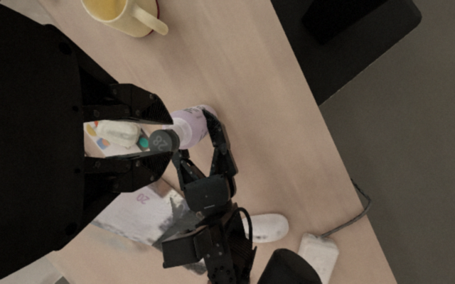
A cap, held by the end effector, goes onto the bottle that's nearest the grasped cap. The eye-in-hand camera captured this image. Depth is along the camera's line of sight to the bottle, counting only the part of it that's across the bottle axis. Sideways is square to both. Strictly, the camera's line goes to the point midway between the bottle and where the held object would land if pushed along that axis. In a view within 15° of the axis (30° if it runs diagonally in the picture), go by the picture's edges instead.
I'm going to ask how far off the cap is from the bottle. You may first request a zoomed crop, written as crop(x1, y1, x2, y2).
crop(130, 90, 230, 190)
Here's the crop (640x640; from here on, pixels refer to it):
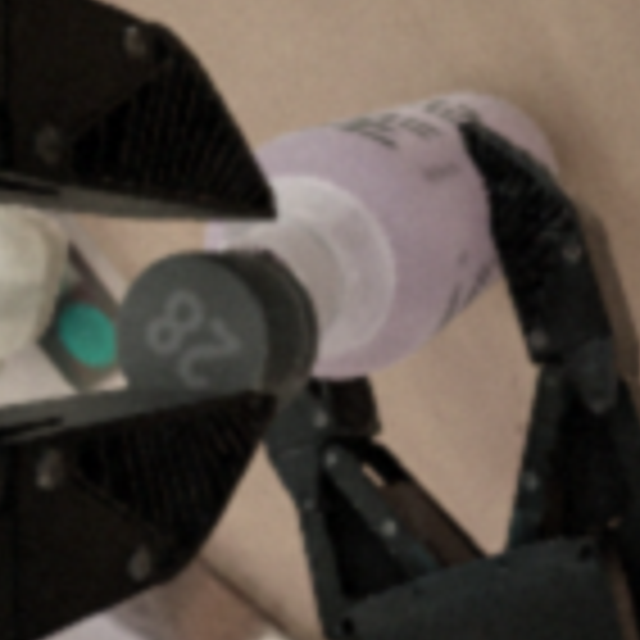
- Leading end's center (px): (243, 334)
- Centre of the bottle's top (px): (254, 296)
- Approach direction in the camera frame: [0.15, -0.28, 0.95]
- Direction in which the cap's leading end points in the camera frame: [0.20, -0.04, 0.98]
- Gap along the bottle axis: 30.9 mm
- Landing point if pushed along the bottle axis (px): (314, 293)
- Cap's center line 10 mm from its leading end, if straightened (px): (216, 351)
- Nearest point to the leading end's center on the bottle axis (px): (176, 337)
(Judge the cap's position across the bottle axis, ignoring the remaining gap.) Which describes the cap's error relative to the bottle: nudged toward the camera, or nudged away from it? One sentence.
It's nudged toward the camera.
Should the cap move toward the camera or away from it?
away
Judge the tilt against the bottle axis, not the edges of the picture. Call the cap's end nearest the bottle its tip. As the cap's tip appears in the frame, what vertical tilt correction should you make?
Tip tilted up
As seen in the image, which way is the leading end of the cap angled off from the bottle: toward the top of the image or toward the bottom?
bottom
